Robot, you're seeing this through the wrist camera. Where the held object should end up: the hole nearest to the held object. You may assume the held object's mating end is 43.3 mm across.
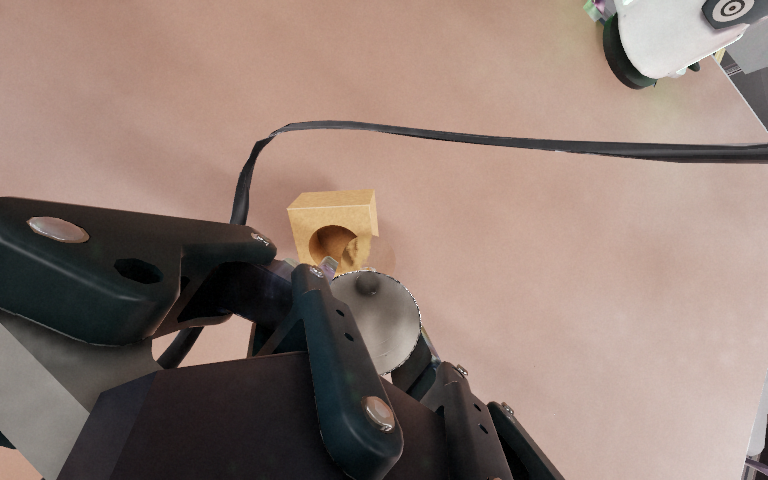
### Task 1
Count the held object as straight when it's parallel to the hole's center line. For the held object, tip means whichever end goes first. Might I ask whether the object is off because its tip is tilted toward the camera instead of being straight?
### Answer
No
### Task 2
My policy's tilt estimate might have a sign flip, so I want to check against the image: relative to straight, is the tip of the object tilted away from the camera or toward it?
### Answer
The tip is tilted away from the camera.
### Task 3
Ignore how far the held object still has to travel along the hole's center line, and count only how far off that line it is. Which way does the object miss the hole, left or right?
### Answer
right
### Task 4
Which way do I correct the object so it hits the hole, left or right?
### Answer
left
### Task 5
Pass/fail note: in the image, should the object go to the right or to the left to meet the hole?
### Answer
To the left
